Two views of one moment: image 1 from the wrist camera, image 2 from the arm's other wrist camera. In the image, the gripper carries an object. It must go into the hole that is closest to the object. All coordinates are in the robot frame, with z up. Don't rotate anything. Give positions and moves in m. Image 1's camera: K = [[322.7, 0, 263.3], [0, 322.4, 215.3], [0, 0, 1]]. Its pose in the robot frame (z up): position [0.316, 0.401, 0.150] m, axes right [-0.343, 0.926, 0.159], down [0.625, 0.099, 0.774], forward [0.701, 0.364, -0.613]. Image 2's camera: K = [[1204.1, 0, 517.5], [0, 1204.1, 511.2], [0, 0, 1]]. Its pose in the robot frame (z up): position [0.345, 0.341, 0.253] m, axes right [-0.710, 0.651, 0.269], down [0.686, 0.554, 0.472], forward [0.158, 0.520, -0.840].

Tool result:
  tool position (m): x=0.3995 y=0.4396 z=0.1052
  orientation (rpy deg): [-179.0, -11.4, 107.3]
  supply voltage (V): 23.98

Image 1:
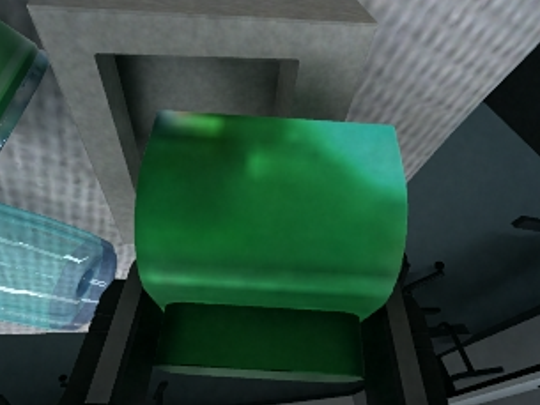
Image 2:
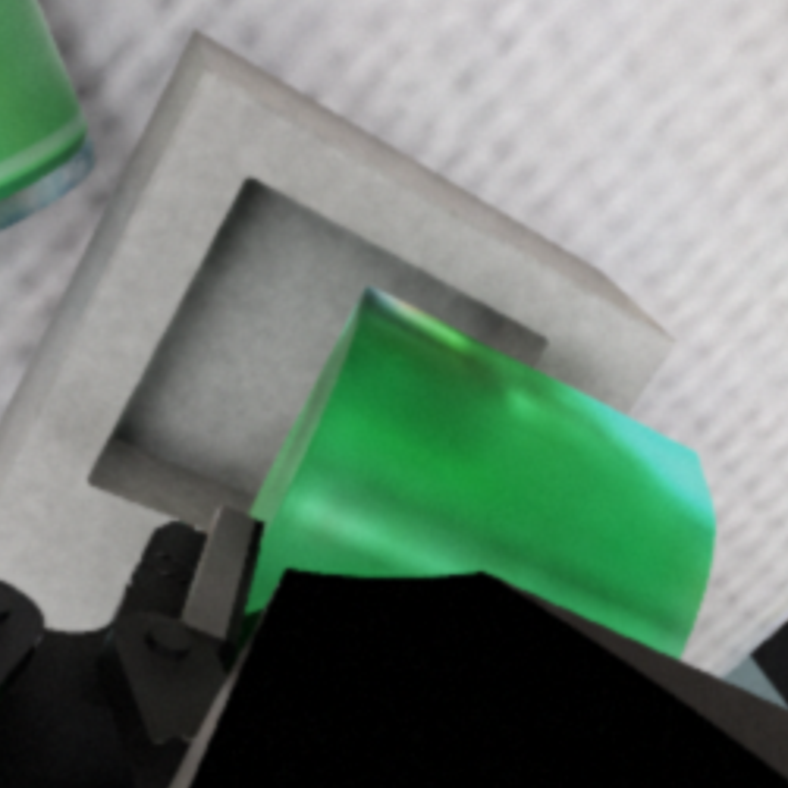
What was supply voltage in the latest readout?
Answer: 23.98 V
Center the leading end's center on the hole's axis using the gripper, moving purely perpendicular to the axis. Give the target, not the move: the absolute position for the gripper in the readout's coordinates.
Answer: x=0.4057 y=0.4206 z=0.1052
